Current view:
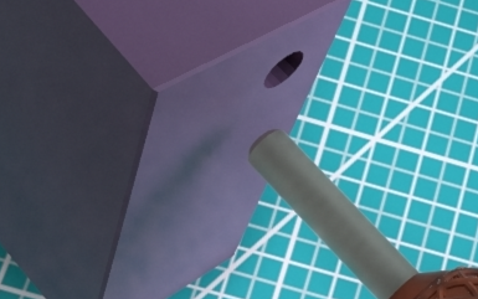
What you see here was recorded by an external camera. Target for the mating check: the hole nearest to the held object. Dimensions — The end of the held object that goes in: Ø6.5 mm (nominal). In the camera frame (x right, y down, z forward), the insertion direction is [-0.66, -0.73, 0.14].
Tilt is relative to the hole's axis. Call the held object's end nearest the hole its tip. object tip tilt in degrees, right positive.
-2
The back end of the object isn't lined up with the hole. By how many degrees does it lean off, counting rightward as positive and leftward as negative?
+2°
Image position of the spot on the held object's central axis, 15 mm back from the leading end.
[334, 218]
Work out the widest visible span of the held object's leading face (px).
47 px
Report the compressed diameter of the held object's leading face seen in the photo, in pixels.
15 px
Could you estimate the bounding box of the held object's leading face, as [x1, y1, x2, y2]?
[243, 125, 279, 159]
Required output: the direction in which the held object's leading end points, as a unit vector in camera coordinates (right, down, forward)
[-0.68, -0.71, 0.15]
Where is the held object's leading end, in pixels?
[261, 142]
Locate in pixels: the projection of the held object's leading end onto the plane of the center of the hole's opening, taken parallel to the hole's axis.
[235, 112]
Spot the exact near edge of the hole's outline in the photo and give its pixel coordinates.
[278, 62]
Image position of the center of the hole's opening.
[283, 69]
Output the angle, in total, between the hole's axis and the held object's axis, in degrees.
2°
